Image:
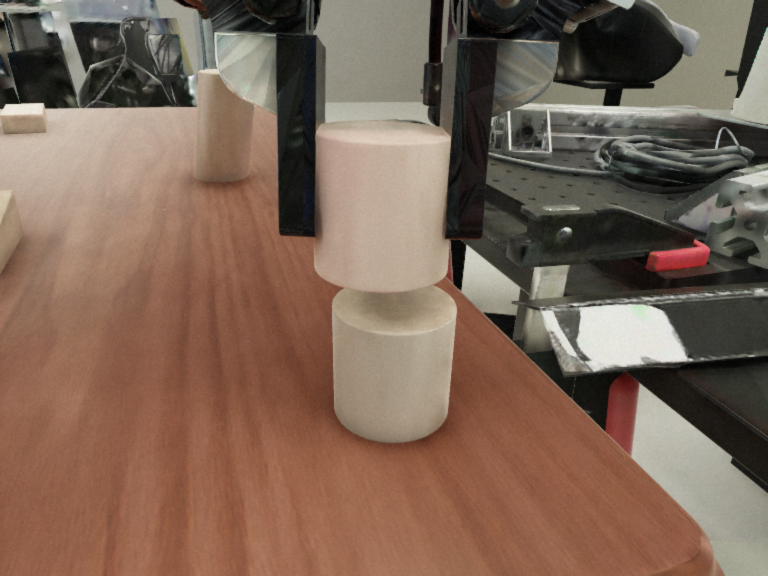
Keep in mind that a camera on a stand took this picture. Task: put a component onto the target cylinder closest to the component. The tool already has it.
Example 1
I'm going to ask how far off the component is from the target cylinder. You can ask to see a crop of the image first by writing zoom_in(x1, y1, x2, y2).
zoom_in(150, 60, 530, 440)
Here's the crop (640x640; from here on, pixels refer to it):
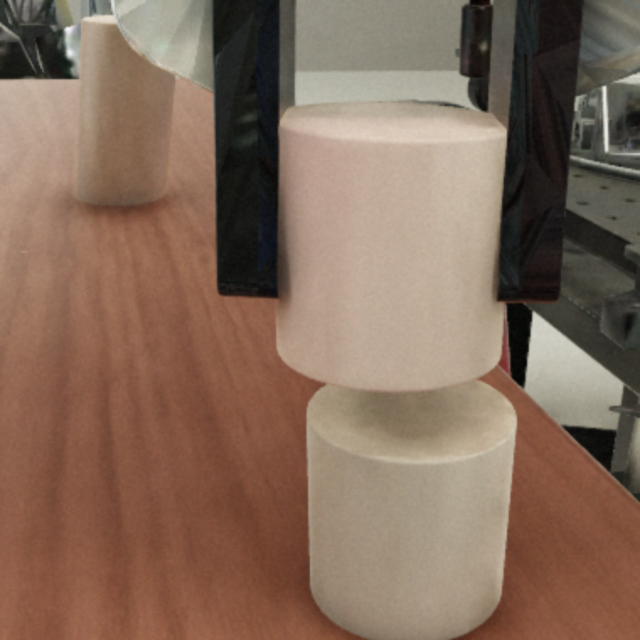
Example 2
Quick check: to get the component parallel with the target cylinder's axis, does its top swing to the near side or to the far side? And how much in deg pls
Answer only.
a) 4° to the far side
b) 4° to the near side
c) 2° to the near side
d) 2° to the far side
c
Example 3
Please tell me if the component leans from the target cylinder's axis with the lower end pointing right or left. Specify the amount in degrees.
0°
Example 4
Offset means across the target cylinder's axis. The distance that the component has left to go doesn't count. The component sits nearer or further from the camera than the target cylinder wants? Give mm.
Nearer, 3.1 mm.
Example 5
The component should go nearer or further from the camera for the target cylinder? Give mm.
Further, 3.1 mm.
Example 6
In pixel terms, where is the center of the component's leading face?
[389, 348]
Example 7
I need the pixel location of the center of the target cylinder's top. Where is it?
[411, 408]
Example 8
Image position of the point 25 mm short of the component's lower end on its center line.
[396, 154]
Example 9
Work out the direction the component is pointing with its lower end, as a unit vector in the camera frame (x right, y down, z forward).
[-0.03, 0.92, 0.40]
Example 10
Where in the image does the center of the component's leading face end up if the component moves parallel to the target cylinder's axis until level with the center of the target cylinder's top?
[387, 417]
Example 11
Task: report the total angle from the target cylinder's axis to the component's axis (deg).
2°
